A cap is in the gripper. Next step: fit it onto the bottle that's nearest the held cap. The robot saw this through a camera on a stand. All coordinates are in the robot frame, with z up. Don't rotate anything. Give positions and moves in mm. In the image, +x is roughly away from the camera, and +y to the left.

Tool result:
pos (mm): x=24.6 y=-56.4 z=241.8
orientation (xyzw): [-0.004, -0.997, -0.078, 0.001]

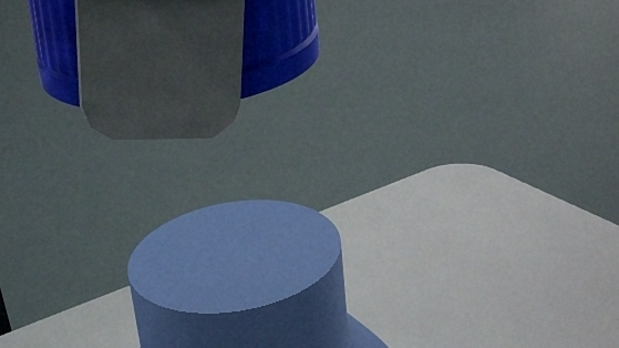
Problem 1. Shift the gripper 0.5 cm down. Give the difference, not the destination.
x=0.0 y=0.0 z=-5.0
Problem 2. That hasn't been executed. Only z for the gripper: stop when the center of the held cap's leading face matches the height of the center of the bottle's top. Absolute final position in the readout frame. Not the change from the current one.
x=24.6 y=-56.4 z=209.5
